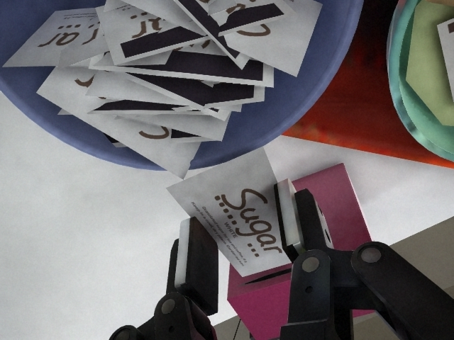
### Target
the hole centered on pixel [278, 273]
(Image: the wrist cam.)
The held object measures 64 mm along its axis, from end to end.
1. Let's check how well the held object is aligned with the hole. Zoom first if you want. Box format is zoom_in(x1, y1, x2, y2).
zoom_in(150, 80, 410, 340)
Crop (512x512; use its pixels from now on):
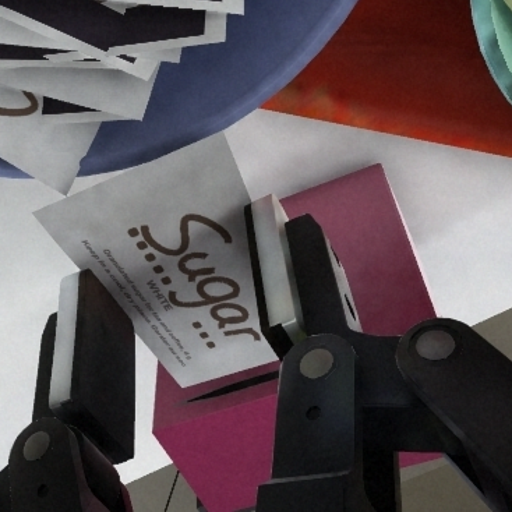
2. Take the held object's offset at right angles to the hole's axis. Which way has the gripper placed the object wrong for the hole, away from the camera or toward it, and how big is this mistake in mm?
Toward the camera, 6.8 mm.
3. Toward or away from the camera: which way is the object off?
Toward the camera
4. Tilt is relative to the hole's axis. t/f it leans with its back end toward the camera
true
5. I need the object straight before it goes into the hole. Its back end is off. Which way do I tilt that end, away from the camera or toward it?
Away from the camera.
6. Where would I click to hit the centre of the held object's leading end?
(245, 369)
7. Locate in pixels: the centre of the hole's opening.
(253, 381)
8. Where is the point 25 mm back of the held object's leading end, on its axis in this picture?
(203, 301)
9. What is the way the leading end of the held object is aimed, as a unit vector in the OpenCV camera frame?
[0.44, 0.73, 0.53]
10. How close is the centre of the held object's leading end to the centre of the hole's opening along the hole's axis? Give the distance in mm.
10.8 mm
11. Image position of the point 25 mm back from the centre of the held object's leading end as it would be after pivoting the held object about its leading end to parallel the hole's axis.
(201, 295)
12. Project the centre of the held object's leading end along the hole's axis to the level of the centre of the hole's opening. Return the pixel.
(263, 398)
